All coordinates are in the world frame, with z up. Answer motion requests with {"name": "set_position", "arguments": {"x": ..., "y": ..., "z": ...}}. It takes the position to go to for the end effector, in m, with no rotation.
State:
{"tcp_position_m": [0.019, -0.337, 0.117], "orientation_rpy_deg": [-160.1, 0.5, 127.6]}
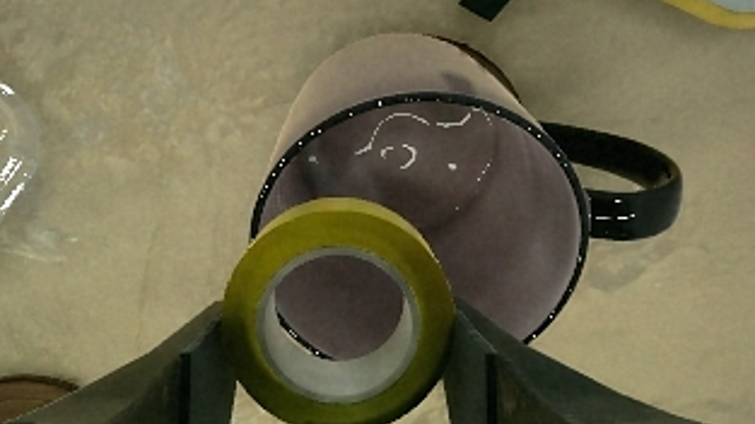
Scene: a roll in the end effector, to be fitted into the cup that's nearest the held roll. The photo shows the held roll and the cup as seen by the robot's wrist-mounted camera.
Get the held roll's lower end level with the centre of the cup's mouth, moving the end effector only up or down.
{"name": "set_position", "arguments": {"x": 0.019, "y": -0.337, "z": 0.091}}

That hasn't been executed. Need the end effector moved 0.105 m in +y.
{"name": "set_position", "arguments": {"x": 0.019, "y": -0.232, "z": 0.117}}
